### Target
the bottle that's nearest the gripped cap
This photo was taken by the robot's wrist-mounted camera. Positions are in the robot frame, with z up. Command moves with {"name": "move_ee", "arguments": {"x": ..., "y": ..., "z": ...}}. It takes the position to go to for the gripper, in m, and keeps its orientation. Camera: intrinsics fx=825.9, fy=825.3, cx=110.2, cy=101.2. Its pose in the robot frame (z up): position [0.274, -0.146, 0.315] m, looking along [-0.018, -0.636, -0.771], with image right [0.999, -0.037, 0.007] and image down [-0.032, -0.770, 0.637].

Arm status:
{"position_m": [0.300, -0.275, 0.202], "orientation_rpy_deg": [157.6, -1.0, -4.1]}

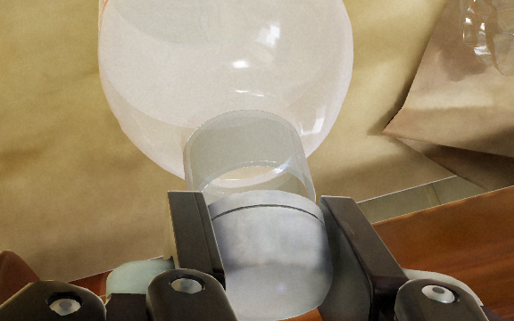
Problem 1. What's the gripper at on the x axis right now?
0.300 m
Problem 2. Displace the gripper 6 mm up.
{"name": "move_ee", "arguments": {"x": 0.300, "y": -0.275, "z": 0.208}}
